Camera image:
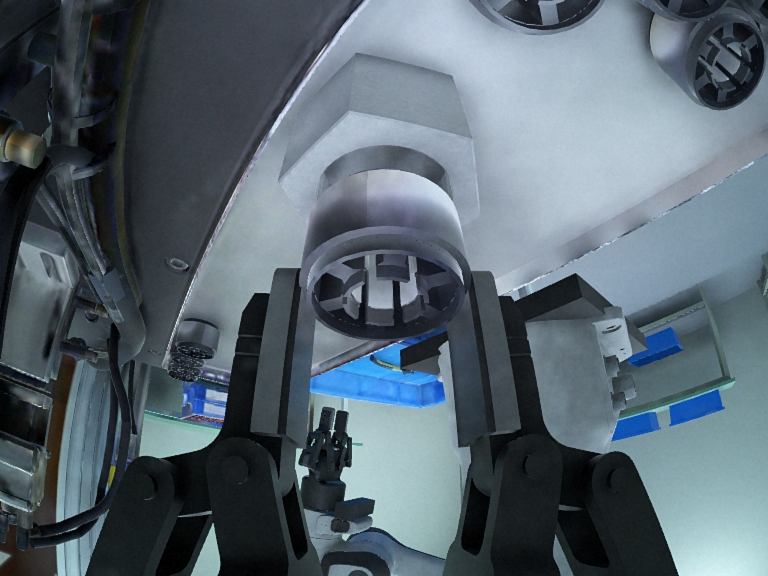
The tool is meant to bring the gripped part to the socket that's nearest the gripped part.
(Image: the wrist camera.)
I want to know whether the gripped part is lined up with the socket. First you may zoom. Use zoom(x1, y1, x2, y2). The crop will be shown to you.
zoom(170, 40, 540, 410)
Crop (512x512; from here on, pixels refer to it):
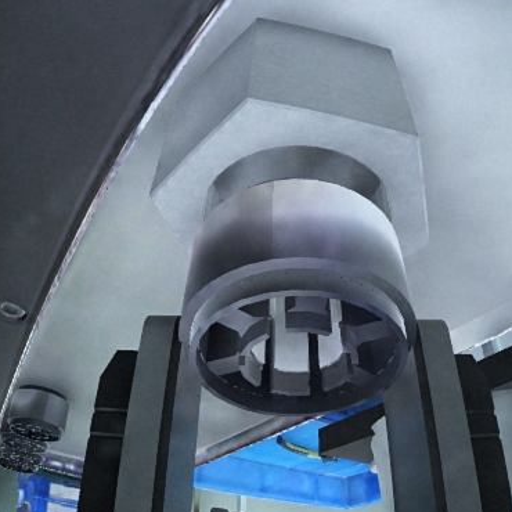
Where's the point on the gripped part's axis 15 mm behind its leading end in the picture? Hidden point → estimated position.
x=297, y=317
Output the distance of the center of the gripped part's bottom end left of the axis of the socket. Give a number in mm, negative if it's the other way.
0.3
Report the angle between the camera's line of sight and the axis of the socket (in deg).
47
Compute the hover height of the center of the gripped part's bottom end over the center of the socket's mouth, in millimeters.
11.7
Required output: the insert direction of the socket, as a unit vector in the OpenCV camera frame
[0.00, -0.88, 0.48]
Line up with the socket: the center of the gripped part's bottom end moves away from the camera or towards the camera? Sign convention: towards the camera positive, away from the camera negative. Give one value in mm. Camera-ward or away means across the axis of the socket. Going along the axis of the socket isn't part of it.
-4.1
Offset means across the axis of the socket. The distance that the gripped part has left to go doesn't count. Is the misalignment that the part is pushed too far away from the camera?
No
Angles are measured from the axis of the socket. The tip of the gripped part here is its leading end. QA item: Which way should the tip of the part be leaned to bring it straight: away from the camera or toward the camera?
The tip should be leaned 8° toward the camera.
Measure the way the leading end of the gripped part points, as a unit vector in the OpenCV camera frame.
[-0.02, -0.80, 0.60]
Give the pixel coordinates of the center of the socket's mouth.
x=297, y=219
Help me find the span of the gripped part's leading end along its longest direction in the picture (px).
180
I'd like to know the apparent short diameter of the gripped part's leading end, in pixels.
133
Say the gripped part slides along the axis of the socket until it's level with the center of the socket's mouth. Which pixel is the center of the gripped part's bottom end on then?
x=295, y=205
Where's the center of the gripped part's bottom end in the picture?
x=295, y=252
